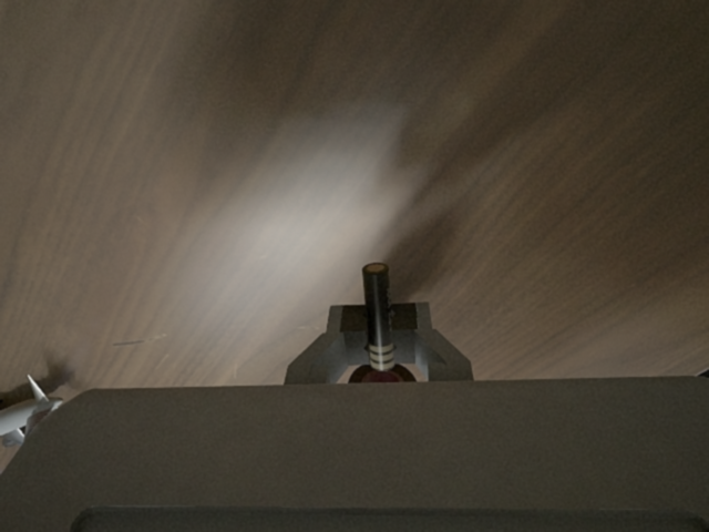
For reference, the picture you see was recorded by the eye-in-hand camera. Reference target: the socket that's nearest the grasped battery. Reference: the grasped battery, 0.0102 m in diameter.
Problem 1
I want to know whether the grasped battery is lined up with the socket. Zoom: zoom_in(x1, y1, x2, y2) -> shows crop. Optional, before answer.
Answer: zoom_in(300, 270, 470, 440)
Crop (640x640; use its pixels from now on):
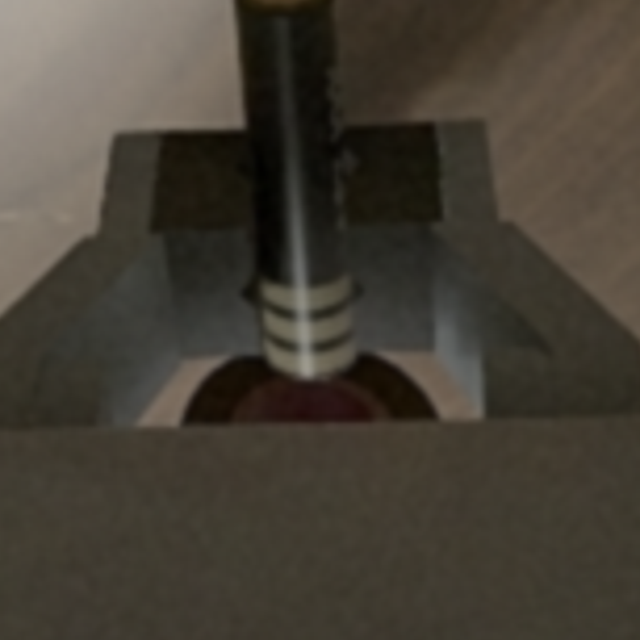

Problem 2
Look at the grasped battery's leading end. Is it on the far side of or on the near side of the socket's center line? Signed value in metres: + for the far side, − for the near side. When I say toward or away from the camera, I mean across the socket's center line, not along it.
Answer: 0.0035

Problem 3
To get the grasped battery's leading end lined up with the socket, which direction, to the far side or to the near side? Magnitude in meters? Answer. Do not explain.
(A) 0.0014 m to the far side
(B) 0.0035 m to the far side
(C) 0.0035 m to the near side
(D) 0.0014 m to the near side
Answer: C
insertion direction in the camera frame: [-0.01, 0.82, 0.57]
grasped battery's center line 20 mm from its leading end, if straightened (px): [322, 223]

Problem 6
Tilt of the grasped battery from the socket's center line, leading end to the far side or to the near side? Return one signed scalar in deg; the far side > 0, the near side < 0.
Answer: -9

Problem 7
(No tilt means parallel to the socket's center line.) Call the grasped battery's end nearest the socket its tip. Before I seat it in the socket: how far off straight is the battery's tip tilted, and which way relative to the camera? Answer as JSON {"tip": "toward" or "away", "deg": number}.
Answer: {"tip": "toward", "deg": 9}
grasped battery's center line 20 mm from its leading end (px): [301, 203]
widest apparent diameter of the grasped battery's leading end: 94 px
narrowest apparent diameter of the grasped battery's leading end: 57 px
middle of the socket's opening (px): [313, 435]
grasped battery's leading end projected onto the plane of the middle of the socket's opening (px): [309, 410]
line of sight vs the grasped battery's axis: 53 degrees

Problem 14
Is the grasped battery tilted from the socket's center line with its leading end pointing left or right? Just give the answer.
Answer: right

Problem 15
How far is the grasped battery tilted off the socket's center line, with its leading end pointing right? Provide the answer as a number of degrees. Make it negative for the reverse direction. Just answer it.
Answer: 7
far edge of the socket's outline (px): [316, 384]
